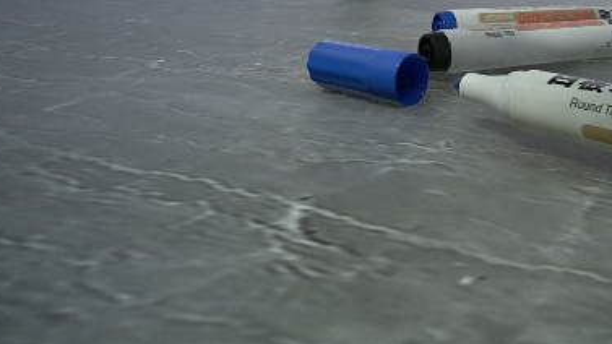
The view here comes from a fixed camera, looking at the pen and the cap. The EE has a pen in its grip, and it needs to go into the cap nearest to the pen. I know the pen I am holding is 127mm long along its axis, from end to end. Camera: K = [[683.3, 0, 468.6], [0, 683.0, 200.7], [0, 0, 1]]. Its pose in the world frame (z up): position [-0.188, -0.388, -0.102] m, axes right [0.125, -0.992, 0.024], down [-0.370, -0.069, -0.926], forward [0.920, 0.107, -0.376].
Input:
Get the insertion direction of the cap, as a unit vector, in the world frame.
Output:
[0.49, 0.87, 0.00]
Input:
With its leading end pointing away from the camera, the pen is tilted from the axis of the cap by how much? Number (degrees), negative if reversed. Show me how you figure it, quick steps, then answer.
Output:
If it were straight, the pen would be seen about 54° from end-on
It's seen about 45° from end-on
Its rear end leans 54 - 45 = 9° nearer to the camera, so its leading end points further from the camera
=> +9
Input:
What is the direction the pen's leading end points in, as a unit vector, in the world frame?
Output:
[0.61, 0.79, -0.01]
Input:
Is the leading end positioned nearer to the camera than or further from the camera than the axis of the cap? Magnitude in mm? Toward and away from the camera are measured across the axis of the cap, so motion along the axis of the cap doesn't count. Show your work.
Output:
Leading end at (454, 83), cap at (412, 80)
Gap along the axis ≈ 17.3 mm
Pushed straight in, it lands at (401, 73)
Its miss has a component of 11.1 px nearer to the camera
Scale that way ≈ 2.49 px/mm
Offset = 11.1 / 2.49 = 4.5 mm
=> 4.5 mm nearer
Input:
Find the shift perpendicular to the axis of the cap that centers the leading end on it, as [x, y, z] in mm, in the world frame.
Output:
[3.5, -2.0, -2.3]
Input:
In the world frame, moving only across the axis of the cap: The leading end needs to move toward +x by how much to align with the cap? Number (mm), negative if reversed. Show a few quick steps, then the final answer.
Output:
Move toward the bottom of the picture ≈ 1.1 mm, along [-0.24, 0.13, -0.96]
Move further from the camera ≈ 4.5 mm, along [0.84, -0.47, -0.27]
x: 1.1 × -0.24 + 4.5 × 0.84 = 3.5 mm
=> +3.5
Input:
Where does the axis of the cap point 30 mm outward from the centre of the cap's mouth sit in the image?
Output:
(506, 98)
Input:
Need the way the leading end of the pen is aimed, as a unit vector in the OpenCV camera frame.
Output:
[-0.71, -0.27, 0.65]
